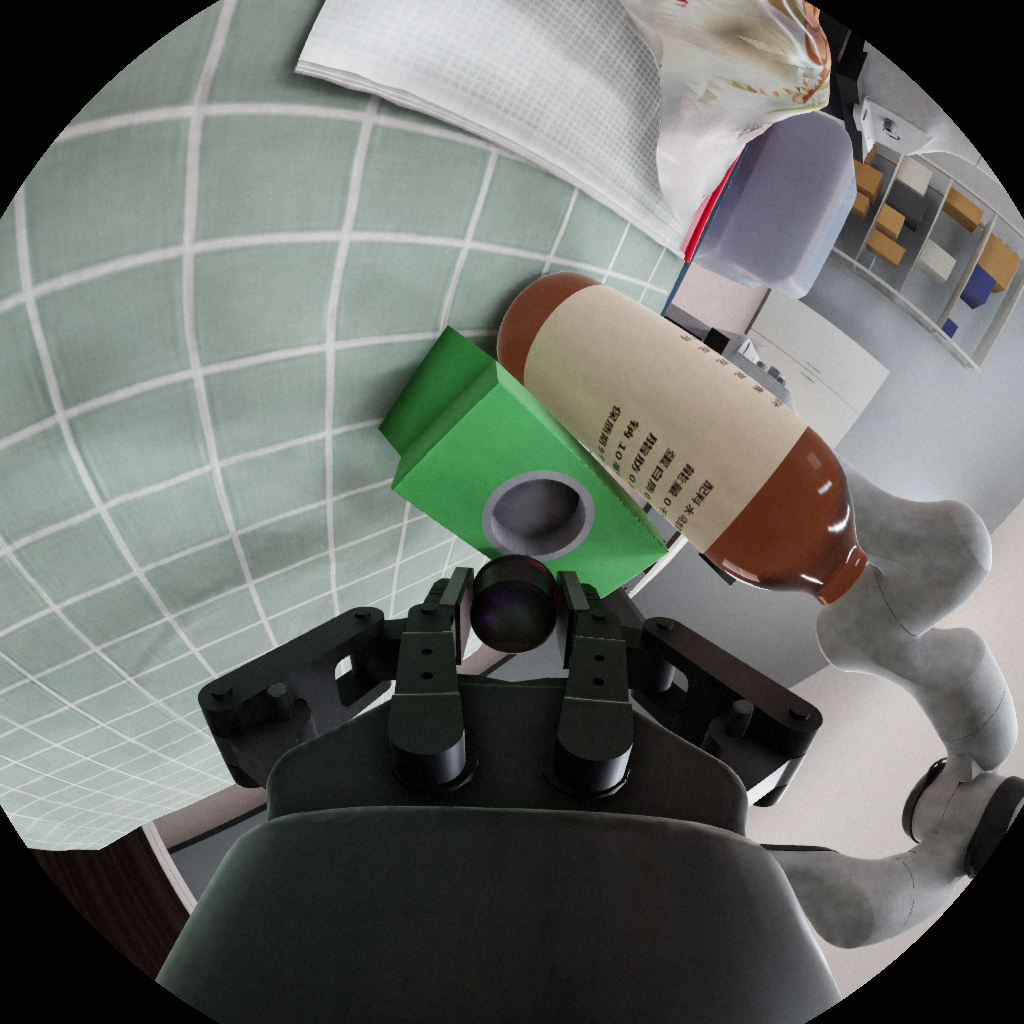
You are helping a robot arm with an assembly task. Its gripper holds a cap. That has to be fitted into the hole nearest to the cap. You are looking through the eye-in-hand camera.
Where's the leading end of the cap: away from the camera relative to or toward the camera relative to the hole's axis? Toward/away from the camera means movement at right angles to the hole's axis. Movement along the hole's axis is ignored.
Away

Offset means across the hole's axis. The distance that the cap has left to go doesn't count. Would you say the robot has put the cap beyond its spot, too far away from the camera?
Yes

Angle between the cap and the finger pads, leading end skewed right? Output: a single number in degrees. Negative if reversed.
1

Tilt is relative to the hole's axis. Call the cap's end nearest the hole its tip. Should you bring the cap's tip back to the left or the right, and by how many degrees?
The left, 3°

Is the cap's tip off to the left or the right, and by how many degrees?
The right, 3°

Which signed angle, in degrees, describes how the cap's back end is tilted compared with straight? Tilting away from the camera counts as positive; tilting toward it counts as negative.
-20°

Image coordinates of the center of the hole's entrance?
(538, 520)

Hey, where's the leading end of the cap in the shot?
(514, 592)

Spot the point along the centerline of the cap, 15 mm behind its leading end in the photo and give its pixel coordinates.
(513, 612)

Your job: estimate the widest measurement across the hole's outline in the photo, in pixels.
95 px

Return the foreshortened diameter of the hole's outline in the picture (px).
75 px

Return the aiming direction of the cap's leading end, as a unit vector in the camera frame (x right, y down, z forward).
[0.04, -0.29, 0.96]

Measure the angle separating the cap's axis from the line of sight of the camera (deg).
28 degrees

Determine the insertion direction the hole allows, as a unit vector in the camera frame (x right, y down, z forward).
[-0.07, -0.58, 0.81]

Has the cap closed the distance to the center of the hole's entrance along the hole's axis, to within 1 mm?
No

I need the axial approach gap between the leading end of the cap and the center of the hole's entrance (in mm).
11.2 mm

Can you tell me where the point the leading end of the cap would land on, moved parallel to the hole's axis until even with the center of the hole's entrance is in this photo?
(512, 573)

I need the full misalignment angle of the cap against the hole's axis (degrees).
20 degrees
